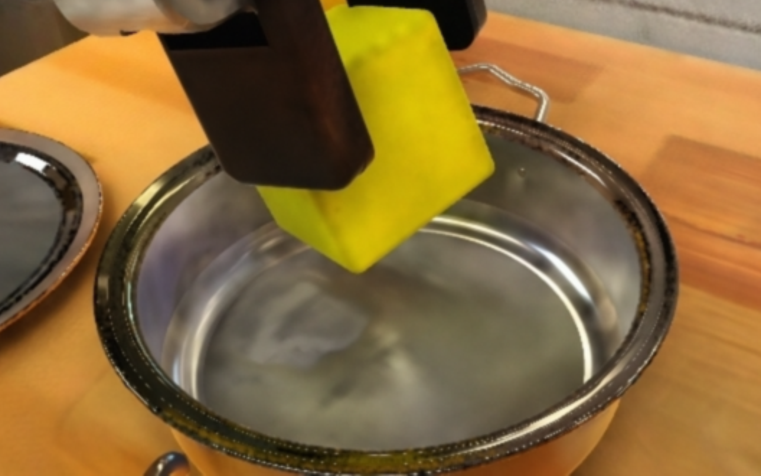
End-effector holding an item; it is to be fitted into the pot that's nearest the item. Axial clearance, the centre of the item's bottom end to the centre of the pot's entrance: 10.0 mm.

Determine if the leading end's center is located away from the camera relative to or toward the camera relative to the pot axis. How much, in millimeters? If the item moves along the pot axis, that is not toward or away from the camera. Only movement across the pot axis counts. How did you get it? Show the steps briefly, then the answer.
Leading end at [385, 202], pot at [389, 234]
Gap along the axis ≈ 10.0 mm
Pushed straight in, it lands at [387, 249]
Its miss has a component of 14.2 px toward the camera
Scale that way ≈ 3.56 px/mm
Offset = 14.2 / 3.56 = 4.0 mm
Answer: toward, 4.0 mm
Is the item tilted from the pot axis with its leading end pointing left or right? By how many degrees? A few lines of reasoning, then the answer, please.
Leading end at [385, 202]
10 mm back along its center line: [360, 153]
If it were straight, that would be at [382, 152]
The difference has a component of 22.0 px left
At about 6.22 px/mm, that's 22.0 / 6.22 = 3.5 mm
Its top leans asin(3.5 / 10) = 20° that way, so its leading end points right
Answer: right, 20 degrees
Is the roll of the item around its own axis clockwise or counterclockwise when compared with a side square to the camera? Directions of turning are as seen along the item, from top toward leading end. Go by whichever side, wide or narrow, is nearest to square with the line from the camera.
counterclockwise
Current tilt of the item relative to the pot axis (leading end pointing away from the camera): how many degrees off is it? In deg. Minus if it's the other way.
-7
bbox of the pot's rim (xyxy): [107, 101, 667, 465]
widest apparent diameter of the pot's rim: 561 px
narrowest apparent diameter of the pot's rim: 360 px
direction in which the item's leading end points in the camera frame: [0.37, 0.81, 0.46]
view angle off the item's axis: 63 degrees
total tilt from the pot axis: 22 degrees
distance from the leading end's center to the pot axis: 4.0 mm
